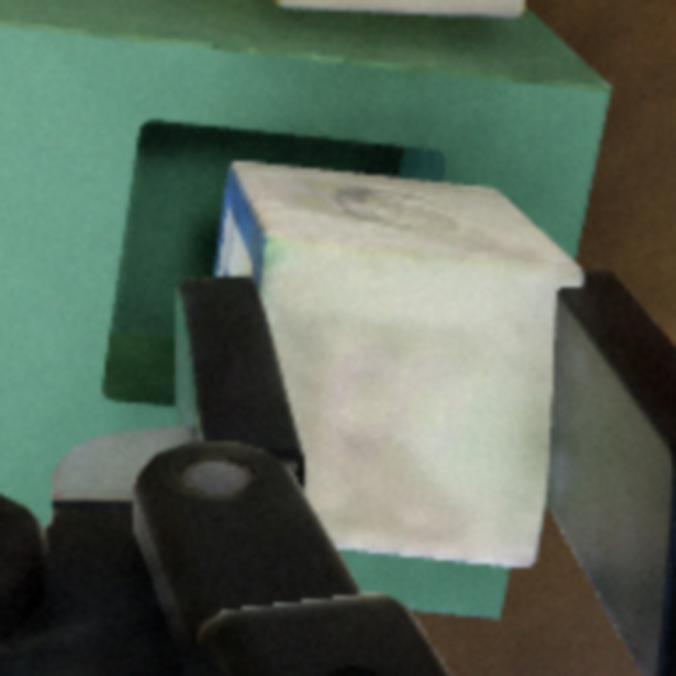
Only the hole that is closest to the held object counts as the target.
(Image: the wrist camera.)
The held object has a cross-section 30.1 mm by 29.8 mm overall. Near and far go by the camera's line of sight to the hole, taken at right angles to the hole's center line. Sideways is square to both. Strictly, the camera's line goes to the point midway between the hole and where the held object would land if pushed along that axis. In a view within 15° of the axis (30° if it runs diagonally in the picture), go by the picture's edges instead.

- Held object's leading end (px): [345, 303]
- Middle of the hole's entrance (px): [270, 277]
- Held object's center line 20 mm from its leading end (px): [378, 366]
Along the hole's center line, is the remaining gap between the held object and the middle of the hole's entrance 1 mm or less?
No
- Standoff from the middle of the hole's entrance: 9.4 mm
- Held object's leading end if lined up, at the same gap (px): [282, 312]
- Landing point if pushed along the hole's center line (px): [330, 268]
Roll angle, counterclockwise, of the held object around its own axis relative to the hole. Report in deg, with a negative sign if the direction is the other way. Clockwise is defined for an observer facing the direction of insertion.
0
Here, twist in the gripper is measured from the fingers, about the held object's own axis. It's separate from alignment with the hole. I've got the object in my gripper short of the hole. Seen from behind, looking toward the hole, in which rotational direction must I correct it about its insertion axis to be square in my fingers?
Counter-clockwise
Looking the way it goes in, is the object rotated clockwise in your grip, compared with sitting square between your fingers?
Yes
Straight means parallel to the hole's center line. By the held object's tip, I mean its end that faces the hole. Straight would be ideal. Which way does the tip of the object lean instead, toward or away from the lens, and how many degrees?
Away from the lens, 7°
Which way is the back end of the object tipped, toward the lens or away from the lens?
Toward the lens
